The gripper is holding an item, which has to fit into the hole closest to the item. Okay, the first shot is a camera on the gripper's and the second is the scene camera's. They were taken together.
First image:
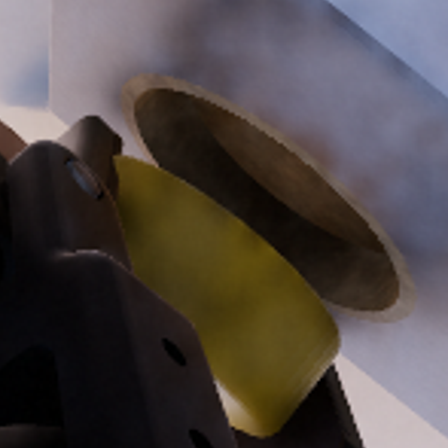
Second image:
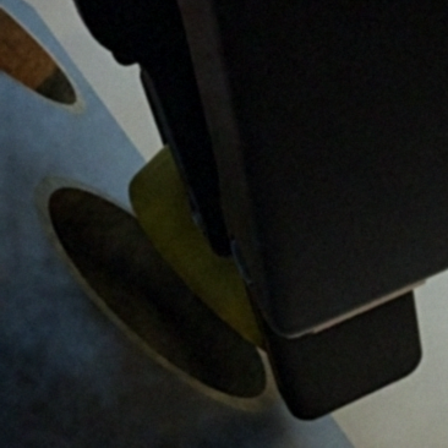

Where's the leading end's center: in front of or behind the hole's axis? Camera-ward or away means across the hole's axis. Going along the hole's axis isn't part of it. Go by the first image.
Behind
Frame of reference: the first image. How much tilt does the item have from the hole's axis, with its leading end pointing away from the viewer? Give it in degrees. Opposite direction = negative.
0
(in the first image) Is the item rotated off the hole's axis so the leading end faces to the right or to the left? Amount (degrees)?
0 degrees
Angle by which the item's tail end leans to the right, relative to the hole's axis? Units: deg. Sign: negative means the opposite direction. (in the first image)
0
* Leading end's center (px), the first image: (221, 254)
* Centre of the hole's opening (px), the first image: (260, 207)
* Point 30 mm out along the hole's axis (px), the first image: (108, 385)
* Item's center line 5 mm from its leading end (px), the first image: (198, 281)
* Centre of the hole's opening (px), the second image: (164, 289)
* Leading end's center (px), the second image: (223, 276)
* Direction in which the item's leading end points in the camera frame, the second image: [-0.73, 0.69, 0.04]
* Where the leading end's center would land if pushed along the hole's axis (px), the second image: (198, 301)
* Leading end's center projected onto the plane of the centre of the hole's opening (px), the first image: (247, 223)
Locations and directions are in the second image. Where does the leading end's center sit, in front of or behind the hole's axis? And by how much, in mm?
7.8 mm behind
